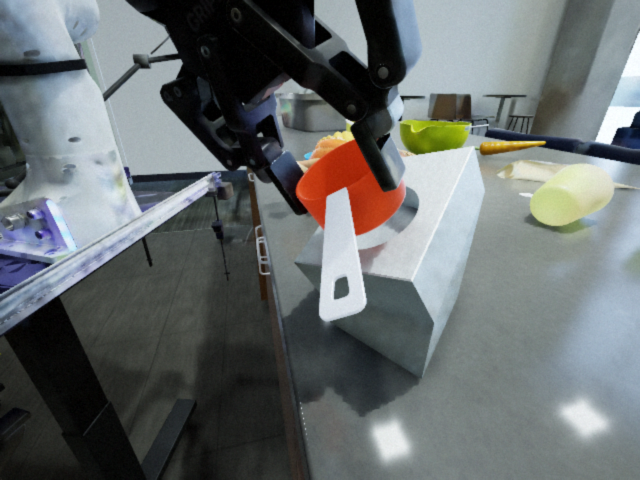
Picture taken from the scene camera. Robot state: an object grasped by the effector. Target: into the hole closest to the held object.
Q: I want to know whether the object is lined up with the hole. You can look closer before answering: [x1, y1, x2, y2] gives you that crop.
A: [280, 120, 460, 300]
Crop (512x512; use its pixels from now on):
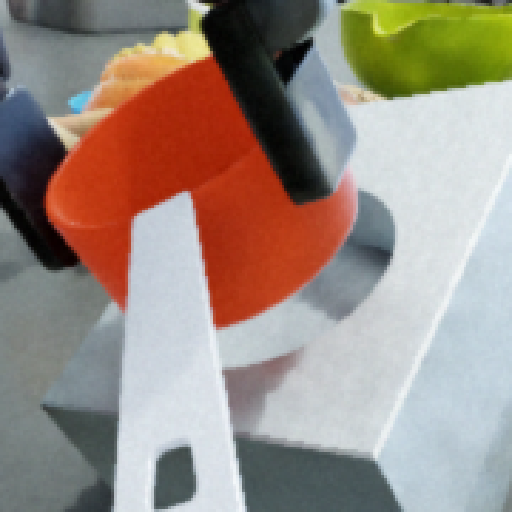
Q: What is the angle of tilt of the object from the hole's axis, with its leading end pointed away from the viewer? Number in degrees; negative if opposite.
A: -1
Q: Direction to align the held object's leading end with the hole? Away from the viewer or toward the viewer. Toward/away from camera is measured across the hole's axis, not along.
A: away
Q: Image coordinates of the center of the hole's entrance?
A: (263, 269)
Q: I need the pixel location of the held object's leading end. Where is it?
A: (237, 250)
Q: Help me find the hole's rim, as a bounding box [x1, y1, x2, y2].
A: [148, 184, 395, 368]
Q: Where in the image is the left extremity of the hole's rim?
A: (149, 332)
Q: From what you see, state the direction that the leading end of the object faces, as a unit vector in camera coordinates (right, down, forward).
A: [0.50, 0.68, 0.53]
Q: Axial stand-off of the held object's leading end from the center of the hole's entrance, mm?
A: 11.6 mm
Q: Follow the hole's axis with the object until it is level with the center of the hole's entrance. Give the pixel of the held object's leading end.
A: (257, 286)
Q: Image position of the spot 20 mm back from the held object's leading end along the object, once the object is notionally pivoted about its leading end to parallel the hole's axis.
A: (199, 181)
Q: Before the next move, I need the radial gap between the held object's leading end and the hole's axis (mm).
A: 5.8
